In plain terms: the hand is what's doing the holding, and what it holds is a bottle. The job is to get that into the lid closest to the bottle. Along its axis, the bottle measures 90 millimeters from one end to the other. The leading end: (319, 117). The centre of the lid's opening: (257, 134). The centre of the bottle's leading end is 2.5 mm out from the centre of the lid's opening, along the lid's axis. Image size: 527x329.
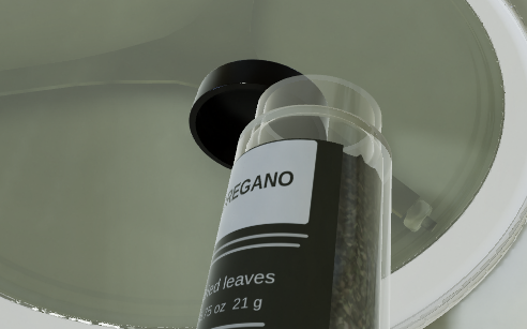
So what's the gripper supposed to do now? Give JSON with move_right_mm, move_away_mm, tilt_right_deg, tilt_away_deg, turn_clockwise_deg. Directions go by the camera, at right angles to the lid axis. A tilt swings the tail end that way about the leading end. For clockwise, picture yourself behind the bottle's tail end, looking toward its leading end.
{"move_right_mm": -17.7, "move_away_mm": 16.1, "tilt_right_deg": -2, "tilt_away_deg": -5, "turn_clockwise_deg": 0}
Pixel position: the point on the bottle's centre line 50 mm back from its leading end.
(300, 276)
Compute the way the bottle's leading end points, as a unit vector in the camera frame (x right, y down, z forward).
[0.08, -0.78, 0.63]
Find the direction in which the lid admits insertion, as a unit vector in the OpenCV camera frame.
[0.10, -0.71, 0.70]
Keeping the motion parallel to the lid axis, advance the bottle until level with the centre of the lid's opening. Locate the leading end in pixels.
(320, 111)
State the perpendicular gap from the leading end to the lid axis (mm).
24 mm
